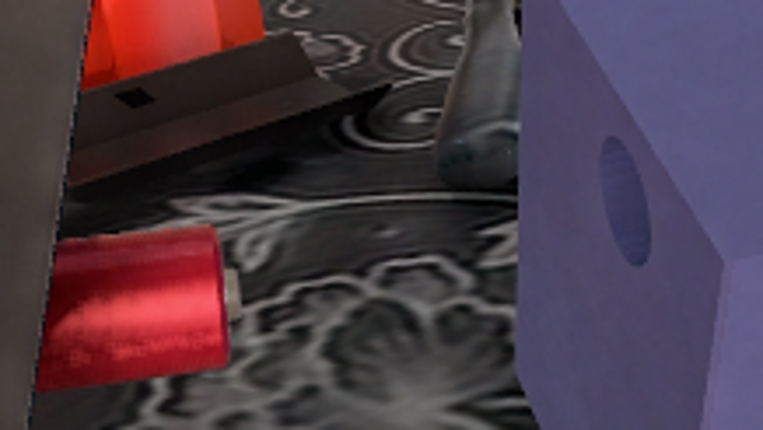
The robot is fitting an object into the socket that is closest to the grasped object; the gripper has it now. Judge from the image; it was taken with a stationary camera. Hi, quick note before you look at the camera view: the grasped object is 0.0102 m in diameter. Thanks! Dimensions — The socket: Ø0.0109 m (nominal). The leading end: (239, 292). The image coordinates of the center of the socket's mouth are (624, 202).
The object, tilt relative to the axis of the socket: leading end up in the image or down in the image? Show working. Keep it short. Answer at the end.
Leading end at (239, 292)
10 mm back along its center line: (91, 311)
If it were straight, that would be at (93, 326)
The difference has a component of 14.8 px up in the image
At about 14.47 px/mm, that's 14.8 / 14.47 = 1.0 mm
Its rear end leans asin(1.0 / 10) = 6° that way, so its leading end points down in the image
So: down
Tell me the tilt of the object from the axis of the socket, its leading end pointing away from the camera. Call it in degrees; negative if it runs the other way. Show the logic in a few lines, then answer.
If it were straight, the object would be seen about 87° from end-on
It's seen about 89° from end-on
Its rear end leans 89 - 87 = 2° away from the camera, so its leading end points toward the camera
So: -2
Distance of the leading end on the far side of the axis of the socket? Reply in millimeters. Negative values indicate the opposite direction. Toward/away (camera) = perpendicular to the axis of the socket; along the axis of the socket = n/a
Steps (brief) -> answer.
Leading end at (239, 292), socket at (624, 202)
Gap along the axis ≈ 31.3 mm
Pushed straight in, it lands at (643, 201)
Its miss has a component of 19.4 px toward the camera
Scale that way ≈ 4.02 px/mm
Offset = 19.4 / 4.02 = 4.8 mm
So: -4.8
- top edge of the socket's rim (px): (609, 136)
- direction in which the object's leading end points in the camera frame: [0.96, -0.09, 0.27]
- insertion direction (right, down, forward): [0.93, -0.19, 0.31]
